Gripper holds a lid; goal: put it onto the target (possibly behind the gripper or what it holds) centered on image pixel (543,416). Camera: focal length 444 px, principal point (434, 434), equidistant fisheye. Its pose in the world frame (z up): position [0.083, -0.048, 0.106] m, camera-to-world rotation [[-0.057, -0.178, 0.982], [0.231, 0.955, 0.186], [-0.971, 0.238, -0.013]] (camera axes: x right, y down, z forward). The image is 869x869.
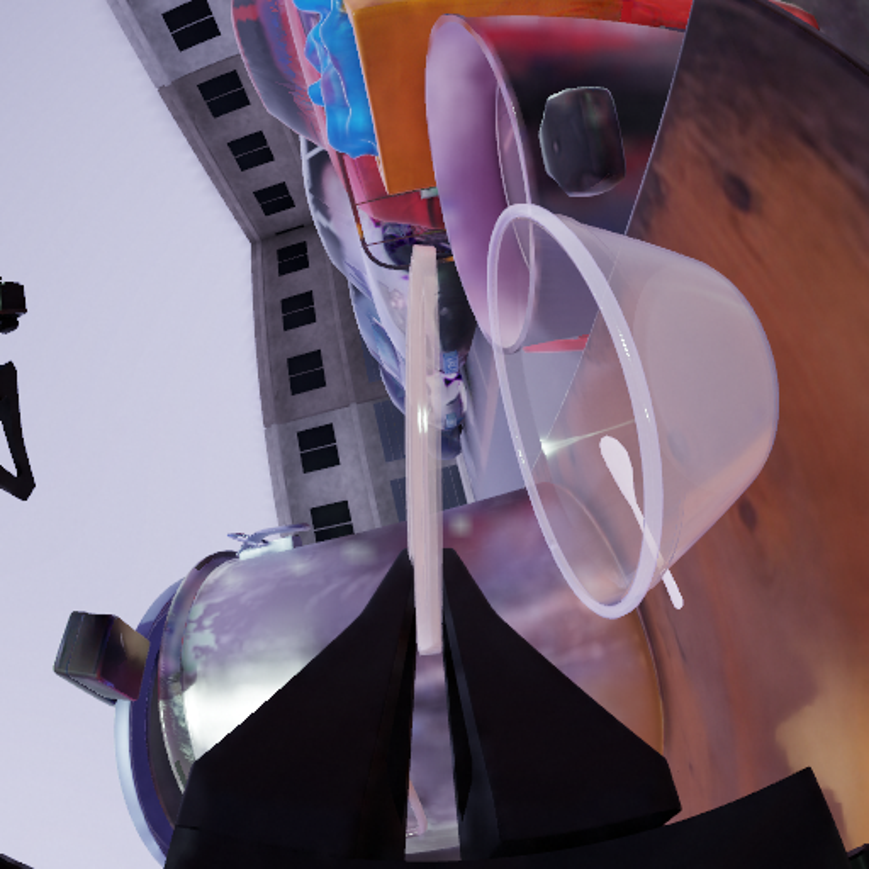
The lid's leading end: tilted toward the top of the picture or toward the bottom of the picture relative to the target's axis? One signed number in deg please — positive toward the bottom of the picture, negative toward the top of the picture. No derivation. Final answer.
12.9

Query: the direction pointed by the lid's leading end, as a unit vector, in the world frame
[-0.05, 0.22, -0.97]

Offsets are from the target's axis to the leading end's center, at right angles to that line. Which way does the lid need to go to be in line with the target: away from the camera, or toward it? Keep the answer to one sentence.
It needs to go toward the camera.

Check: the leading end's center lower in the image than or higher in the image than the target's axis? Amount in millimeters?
lower, 2.3 mm

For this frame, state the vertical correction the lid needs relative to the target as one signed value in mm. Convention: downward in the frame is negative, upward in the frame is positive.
+2.3 mm

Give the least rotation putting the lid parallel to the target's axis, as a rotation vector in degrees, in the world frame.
[-13, -3, 0]

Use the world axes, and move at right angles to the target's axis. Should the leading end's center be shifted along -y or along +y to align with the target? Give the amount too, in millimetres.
-y, 5.1 mm

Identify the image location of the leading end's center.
(437, 449)

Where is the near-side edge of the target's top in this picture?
(633, 391)

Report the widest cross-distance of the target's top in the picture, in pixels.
424 px

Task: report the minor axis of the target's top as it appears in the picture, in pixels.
129 px

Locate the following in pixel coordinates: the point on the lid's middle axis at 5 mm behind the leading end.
(423, 450)

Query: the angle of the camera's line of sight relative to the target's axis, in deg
75.0°

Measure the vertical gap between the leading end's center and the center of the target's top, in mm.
37.7 mm

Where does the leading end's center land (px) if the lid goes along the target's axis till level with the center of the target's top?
(536, 425)

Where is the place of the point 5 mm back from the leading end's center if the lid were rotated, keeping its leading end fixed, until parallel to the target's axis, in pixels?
(423, 453)
